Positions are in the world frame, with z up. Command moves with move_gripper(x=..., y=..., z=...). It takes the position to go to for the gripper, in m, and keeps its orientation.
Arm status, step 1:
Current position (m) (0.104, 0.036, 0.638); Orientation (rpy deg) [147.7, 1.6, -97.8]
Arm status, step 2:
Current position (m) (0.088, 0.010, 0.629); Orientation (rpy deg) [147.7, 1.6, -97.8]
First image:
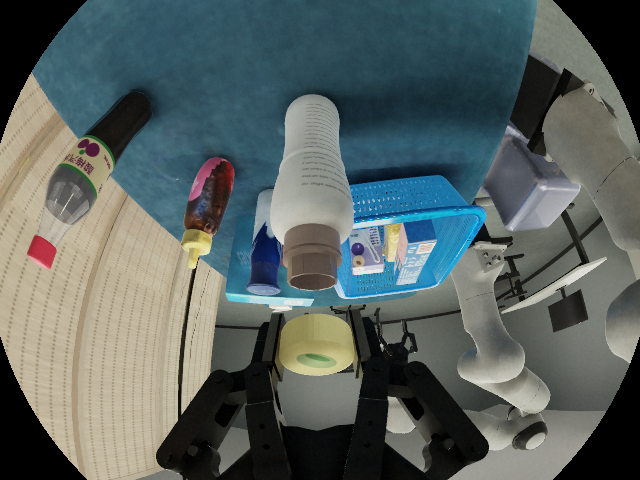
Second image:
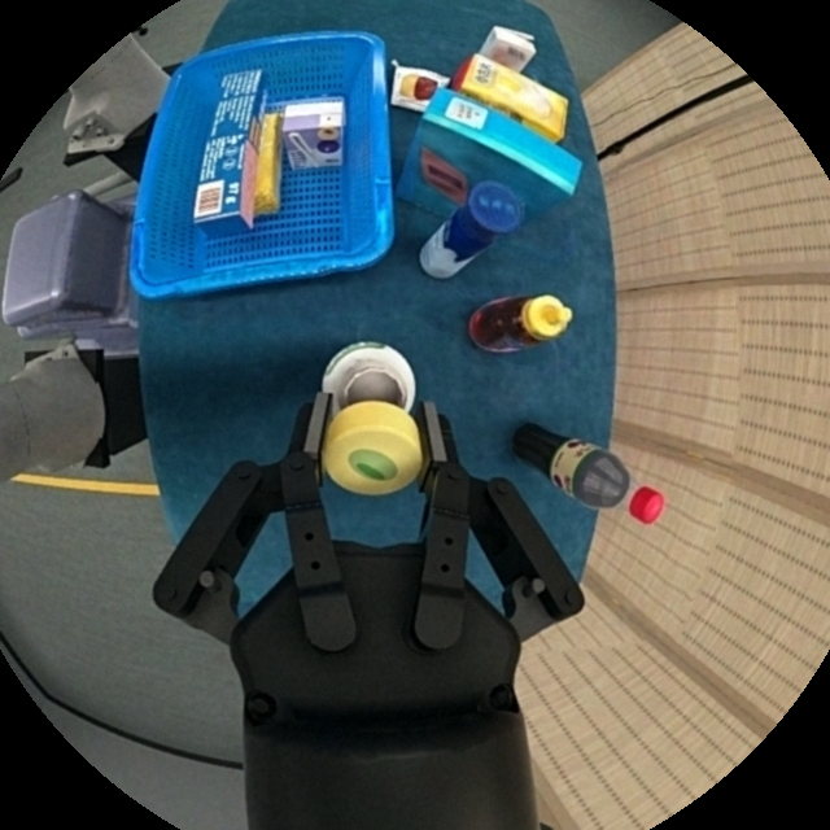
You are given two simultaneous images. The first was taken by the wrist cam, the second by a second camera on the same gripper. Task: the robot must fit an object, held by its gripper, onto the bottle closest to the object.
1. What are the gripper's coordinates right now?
(0.088, 0.010, 0.629)
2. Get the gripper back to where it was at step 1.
move_gripper(x=0.104, y=0.036, z=0.638)
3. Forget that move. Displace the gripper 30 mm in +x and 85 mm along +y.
move_gripper(x=0.118, y=0.095, z=0.629)
